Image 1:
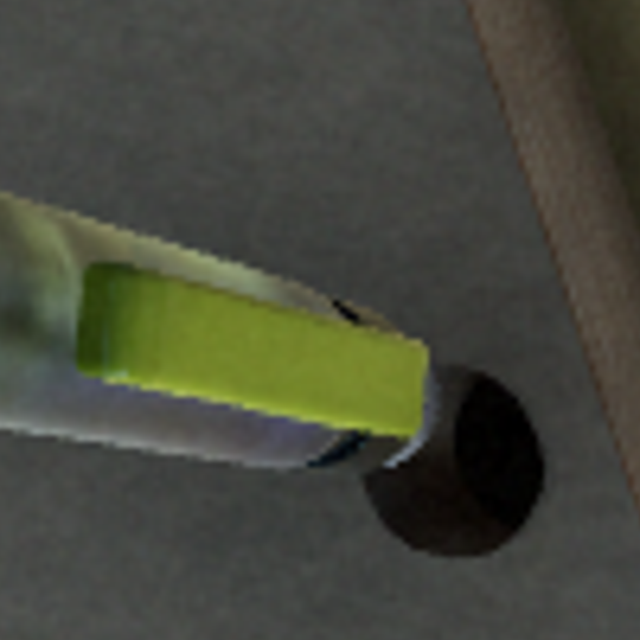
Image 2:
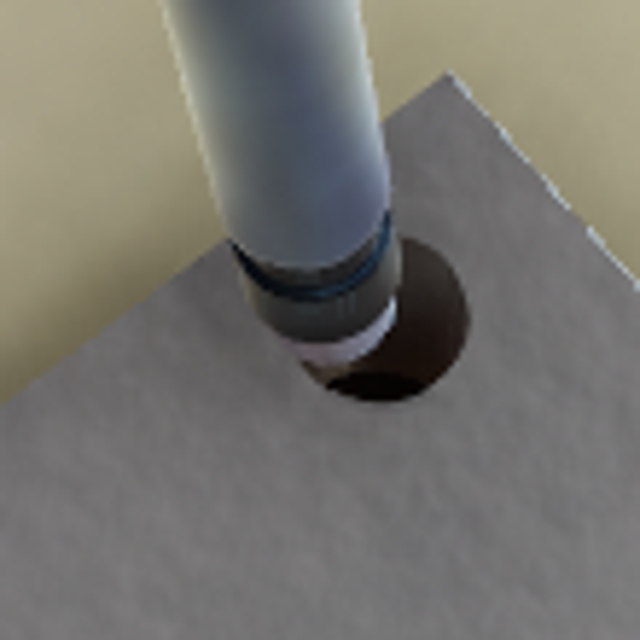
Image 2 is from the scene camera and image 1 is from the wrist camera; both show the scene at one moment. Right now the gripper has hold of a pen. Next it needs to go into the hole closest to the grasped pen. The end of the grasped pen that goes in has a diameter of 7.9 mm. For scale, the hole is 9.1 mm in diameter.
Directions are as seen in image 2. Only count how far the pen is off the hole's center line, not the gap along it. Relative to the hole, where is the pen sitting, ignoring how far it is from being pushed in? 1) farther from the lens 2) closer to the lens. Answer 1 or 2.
2
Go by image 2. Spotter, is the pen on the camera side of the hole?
Yes
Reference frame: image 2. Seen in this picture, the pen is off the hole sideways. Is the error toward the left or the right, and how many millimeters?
Toward the left, 2.3 mm
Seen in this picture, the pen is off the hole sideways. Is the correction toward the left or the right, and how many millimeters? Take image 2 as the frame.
Toward the right, 2.3 mm
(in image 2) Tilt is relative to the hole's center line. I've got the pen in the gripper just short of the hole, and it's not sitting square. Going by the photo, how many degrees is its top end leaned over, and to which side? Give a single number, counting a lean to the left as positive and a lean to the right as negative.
4°
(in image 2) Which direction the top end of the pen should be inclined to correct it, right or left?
It should be inclined to the right.
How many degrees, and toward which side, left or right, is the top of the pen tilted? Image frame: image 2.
4 degrees, left
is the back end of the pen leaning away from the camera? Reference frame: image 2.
no
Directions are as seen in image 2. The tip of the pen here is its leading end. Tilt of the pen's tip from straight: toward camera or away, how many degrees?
Away, 2°
